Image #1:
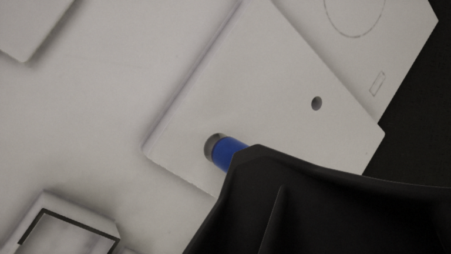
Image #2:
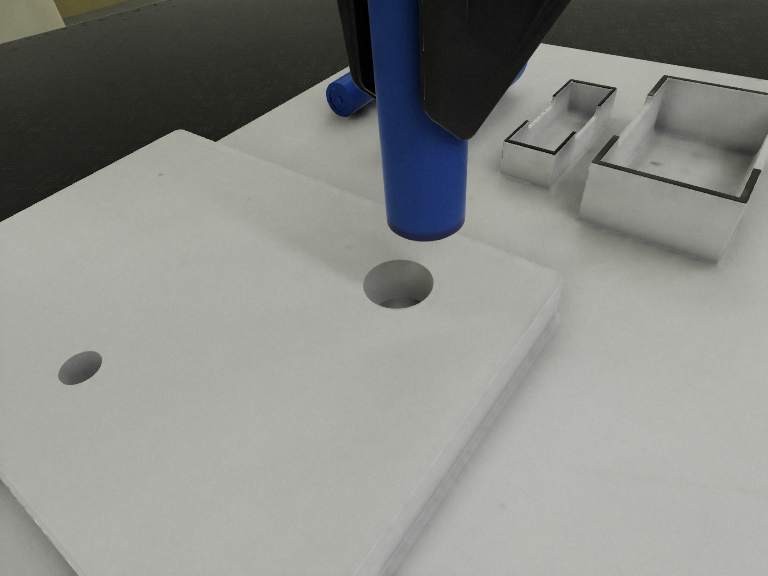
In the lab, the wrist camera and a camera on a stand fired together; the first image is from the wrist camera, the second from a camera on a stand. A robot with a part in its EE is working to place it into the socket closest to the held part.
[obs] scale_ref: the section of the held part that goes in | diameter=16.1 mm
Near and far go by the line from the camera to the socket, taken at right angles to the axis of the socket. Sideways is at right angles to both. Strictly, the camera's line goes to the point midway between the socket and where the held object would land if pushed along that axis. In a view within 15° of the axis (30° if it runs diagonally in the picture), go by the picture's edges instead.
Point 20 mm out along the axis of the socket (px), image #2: (392, 215)
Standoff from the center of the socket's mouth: 21.8 mm
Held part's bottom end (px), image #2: (425, 219)
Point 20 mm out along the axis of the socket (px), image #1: (236, 158)
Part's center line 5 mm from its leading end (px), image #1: (230, 155)
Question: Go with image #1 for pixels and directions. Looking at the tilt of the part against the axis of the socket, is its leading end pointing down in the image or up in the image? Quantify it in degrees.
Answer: Up, 1°
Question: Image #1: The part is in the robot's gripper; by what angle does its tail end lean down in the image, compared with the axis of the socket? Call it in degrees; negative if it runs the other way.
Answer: 1
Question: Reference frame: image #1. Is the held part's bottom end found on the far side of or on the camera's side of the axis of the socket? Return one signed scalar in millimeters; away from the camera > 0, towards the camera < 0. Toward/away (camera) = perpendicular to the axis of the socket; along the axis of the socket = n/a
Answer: -8.2
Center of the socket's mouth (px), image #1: (218, 148)
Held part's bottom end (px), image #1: (225, 152)
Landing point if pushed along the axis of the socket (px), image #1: (206, 141)
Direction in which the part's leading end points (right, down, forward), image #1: [-0.47, -0.22, 0.86]
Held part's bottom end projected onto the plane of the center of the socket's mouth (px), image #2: (427, 294)
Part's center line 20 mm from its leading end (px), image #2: (423, 127)
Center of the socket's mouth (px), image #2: (398, 282)
